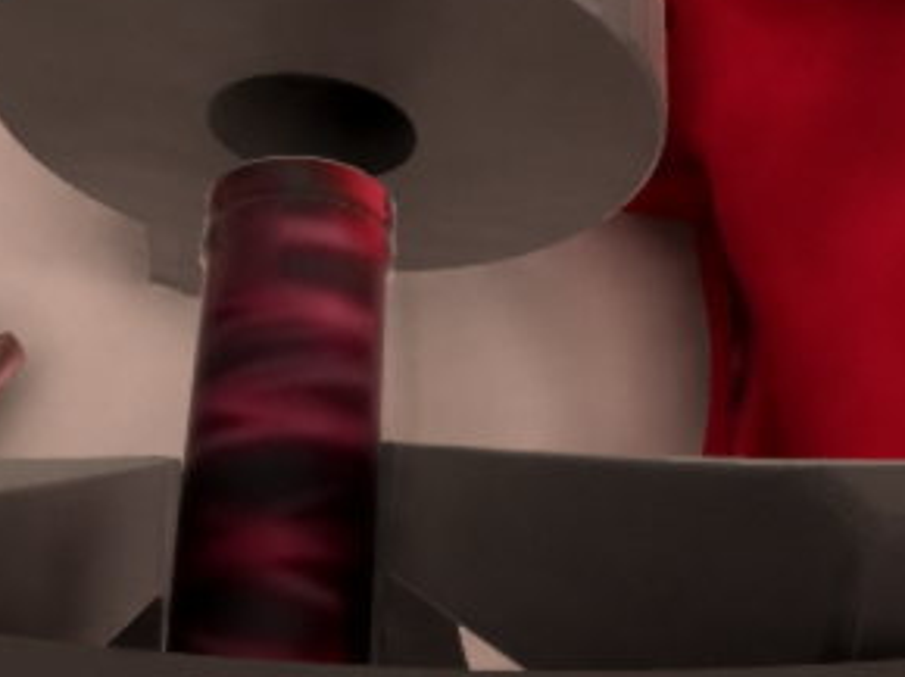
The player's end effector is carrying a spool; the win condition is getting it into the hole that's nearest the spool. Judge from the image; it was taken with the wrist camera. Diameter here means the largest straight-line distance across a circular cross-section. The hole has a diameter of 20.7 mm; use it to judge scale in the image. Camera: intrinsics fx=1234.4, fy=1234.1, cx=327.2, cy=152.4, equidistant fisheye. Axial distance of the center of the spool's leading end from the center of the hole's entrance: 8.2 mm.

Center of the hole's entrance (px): [311, 131]
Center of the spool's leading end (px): [301, 198]
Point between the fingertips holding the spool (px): [274, 524]
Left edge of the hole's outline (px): [206, 115]
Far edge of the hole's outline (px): [304, 178]
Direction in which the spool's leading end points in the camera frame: [0.06, -0.86, 0.51]
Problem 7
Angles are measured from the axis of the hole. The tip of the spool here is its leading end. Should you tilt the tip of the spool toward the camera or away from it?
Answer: toward
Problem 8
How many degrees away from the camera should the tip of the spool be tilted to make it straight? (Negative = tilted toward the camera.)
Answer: -3°
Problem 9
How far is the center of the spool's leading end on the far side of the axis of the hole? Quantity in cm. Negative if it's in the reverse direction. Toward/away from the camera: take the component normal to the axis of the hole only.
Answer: -0.16
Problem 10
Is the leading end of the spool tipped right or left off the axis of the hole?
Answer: Left
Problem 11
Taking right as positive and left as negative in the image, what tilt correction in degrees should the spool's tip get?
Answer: 4°
